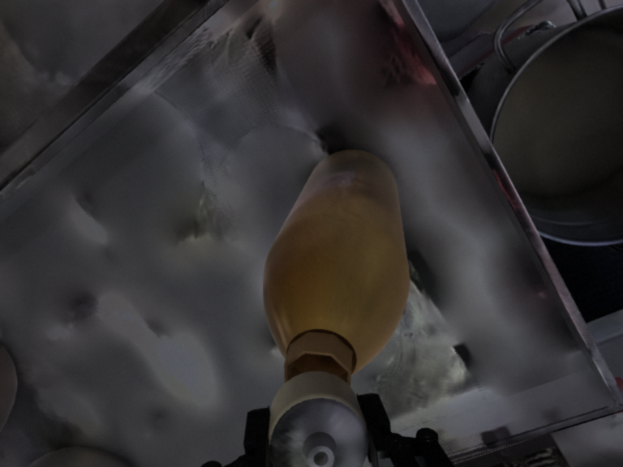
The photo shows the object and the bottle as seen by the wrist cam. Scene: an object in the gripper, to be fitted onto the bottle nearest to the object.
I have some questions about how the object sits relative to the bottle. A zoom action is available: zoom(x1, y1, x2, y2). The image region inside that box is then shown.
zoom(250, 257, 460, 467)
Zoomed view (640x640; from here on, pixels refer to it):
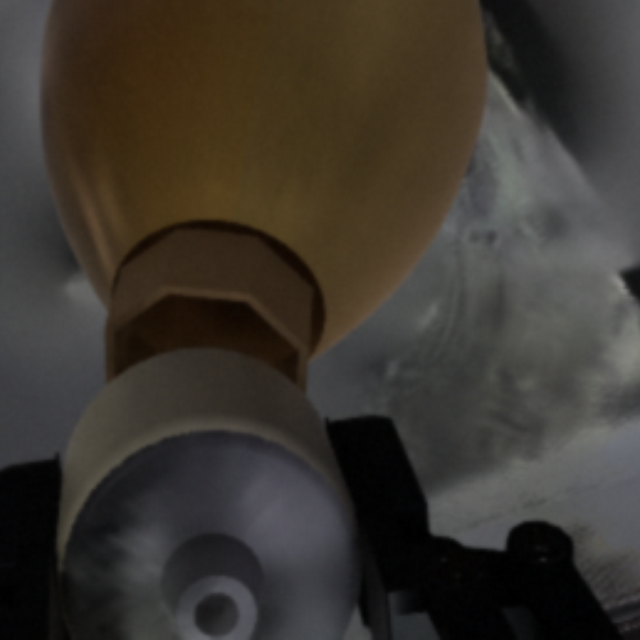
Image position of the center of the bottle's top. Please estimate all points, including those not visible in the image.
(205, 371)
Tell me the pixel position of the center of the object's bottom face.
(199, 478)
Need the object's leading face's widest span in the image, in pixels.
273
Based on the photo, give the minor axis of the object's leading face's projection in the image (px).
264
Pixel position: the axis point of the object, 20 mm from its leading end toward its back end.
(208, 559)
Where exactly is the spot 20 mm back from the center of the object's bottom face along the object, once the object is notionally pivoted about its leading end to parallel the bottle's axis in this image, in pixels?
(178, 610)
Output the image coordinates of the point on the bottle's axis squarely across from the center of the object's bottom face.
(192, 445)
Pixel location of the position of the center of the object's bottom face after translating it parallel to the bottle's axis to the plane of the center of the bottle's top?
(210, 402)
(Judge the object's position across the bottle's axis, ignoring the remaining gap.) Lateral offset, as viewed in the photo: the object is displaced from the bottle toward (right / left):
Right
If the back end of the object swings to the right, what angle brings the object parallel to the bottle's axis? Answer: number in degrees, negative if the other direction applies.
-7
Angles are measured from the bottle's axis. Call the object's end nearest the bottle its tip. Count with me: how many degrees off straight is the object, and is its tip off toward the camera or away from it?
22 degrees, away from the camera.
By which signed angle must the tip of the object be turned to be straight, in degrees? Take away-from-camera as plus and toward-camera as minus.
-22°
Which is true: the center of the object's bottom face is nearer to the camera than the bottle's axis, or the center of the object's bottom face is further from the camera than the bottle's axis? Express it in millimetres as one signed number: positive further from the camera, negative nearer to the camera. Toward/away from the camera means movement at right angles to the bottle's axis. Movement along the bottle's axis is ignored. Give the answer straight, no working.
5.7
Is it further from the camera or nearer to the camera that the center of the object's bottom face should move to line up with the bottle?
Nearer
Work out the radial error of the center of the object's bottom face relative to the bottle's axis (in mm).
5.9
